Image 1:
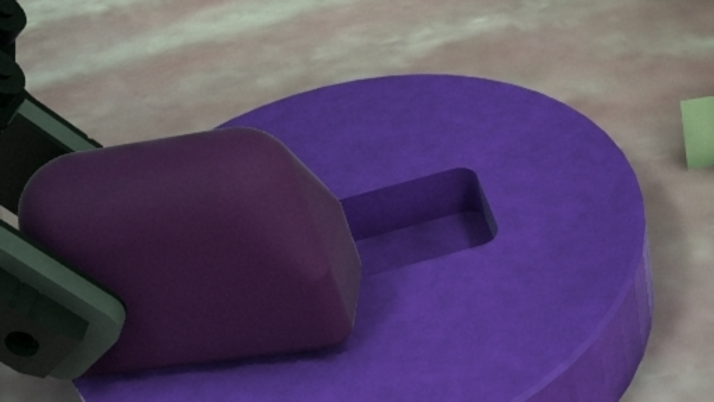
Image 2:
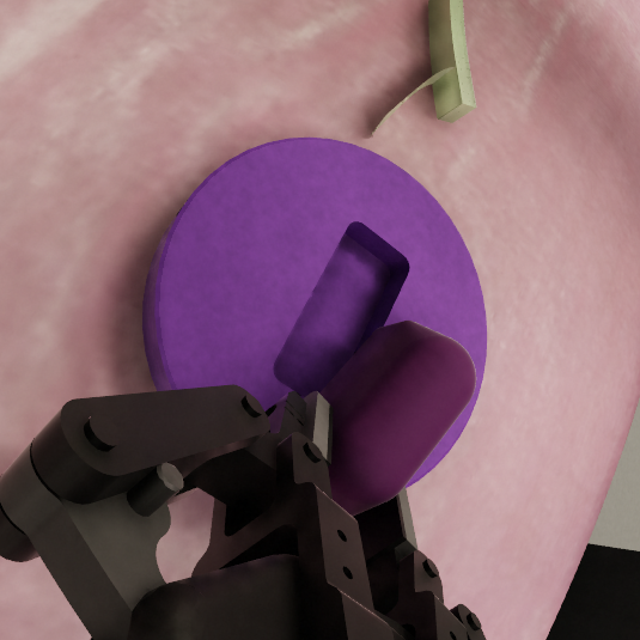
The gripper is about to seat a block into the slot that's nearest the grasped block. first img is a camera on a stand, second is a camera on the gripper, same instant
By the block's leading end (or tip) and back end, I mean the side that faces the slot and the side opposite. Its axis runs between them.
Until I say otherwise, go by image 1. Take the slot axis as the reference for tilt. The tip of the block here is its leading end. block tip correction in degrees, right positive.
-2
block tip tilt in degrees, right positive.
2
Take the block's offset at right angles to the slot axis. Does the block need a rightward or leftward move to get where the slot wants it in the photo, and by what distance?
Rightward, 32 mm
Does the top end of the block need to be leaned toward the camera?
Yes
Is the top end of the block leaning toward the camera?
No
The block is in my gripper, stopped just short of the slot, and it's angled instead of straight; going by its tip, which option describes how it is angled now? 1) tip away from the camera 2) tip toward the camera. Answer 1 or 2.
2
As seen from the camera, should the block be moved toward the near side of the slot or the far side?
far
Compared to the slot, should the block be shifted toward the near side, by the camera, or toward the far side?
Toward the far side, 14 mm.
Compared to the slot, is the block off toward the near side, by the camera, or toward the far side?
Toward the near side, 14 mm.
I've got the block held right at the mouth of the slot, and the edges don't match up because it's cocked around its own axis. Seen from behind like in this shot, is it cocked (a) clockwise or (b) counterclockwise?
a
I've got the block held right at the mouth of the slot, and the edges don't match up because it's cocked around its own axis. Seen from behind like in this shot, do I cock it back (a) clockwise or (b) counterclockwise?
b
